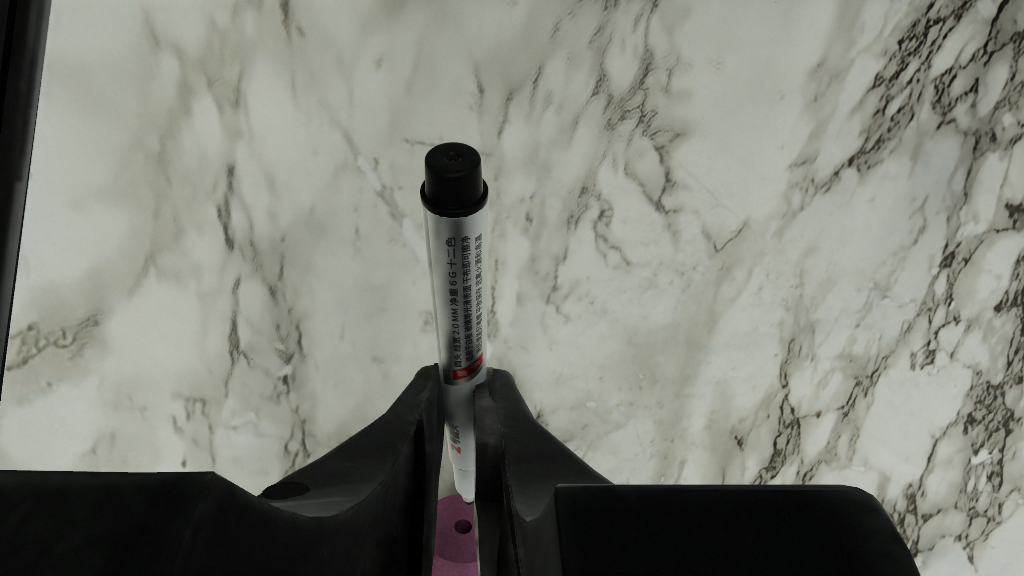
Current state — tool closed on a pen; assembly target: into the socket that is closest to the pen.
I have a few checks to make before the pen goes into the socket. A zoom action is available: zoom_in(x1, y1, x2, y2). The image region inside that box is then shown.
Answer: zoom_in(350, 370, 550, 570)
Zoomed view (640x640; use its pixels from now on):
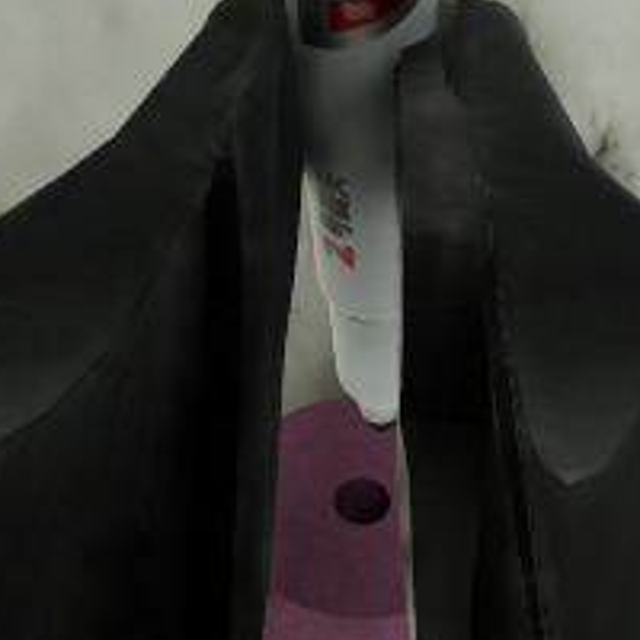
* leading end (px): [382, 430]
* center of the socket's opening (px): [361, 501]
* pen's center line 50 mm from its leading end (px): [370, 191]
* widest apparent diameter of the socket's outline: 57 px
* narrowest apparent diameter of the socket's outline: 47 px
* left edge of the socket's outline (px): [333, 498]
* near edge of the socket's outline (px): [358, 524]
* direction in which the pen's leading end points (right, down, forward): [-0.03, 0.66, 0.75]
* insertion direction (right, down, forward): [-0.12, 0.88, 0.47]
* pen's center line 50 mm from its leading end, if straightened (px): [430, 37]

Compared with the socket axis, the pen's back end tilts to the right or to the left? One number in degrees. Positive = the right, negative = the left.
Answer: -4

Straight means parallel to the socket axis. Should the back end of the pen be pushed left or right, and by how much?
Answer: Right, 4°

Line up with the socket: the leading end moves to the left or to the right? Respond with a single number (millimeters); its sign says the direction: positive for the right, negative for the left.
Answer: -1.3

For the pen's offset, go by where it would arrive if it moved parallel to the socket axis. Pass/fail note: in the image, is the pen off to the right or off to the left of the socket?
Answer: Off to the right

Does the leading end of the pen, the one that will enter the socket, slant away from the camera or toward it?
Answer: away

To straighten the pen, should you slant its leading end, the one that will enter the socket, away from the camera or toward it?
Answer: toward

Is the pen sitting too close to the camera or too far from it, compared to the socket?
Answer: Too close

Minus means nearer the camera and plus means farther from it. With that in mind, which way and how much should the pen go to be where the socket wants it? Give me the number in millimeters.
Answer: +6.4 mm
